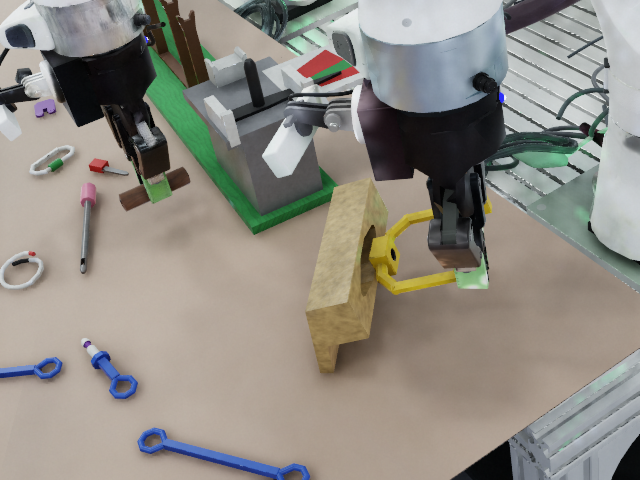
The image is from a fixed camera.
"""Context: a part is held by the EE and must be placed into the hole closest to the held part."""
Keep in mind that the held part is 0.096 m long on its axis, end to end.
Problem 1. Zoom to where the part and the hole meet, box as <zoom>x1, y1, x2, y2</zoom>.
<zoom>290, 190, 510, 410</zoom>
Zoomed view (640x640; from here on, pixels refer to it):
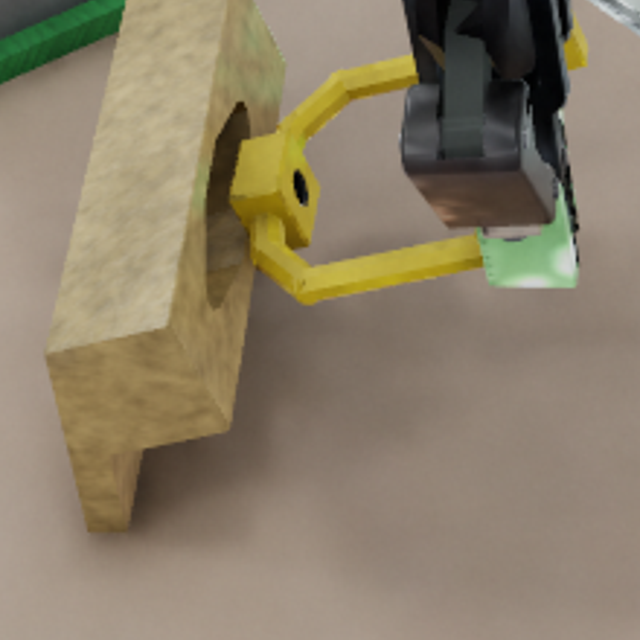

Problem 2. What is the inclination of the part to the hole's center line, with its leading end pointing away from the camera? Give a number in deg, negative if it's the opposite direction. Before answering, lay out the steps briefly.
If it were straight, the part would be seen about 70° from end-on
It's seen about 68° from end-on
Its rear end leans 70 - 68 = 2° towards the camera, so its leading end points away from the camera
Final answer: +2
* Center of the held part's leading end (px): (249, 199)
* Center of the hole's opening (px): (228, 201)
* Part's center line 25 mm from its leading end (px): (329, 181)
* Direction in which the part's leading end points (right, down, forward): [-0.88, 0.21, 0.42]

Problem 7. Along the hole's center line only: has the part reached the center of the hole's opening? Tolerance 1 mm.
Yes
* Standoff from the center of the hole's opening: 1.0 mm
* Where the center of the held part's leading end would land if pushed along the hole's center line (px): (246, 199)
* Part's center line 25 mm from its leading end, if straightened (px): (330, 179)
